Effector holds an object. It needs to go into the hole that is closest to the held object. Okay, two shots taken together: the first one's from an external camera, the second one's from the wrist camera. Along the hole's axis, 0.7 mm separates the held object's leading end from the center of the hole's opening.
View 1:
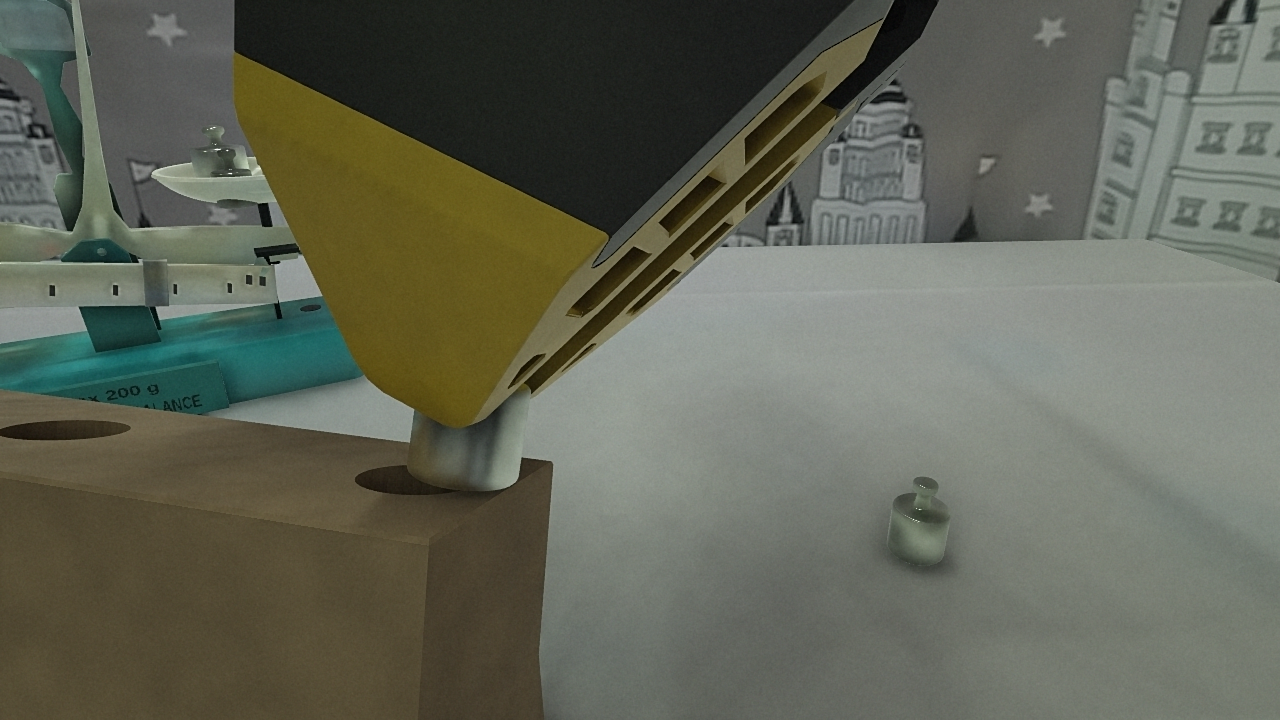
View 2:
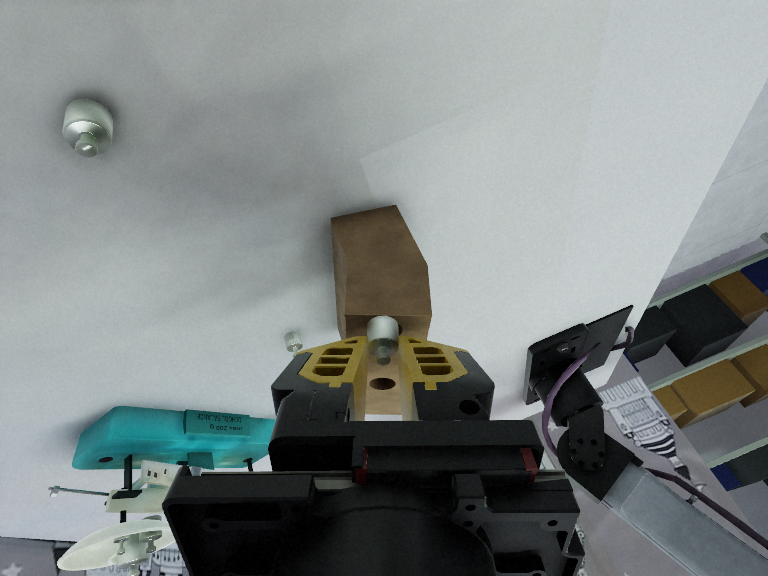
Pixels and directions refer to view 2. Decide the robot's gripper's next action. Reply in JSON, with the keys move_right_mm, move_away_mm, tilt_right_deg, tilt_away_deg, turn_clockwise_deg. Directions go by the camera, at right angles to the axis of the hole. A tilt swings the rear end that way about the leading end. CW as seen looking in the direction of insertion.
{"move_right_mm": 1.9, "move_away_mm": 5.5, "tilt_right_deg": -1, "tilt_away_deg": 5, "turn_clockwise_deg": 0}
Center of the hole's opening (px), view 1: [417, 478]
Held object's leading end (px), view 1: [463, 475]
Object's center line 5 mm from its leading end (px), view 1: [468, 439]
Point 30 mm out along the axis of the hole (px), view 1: [431, 250]
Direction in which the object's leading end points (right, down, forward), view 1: [-0.16, 0.98, 0.10]
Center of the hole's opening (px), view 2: [386, 330]
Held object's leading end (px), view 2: [382, 325]
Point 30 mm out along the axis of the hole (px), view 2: [387, 387]
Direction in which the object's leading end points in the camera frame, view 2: [-0.02, -0.72, 0.69]
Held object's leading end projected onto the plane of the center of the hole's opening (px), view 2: [382, 323]
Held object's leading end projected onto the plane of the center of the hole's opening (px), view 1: [462, 480]
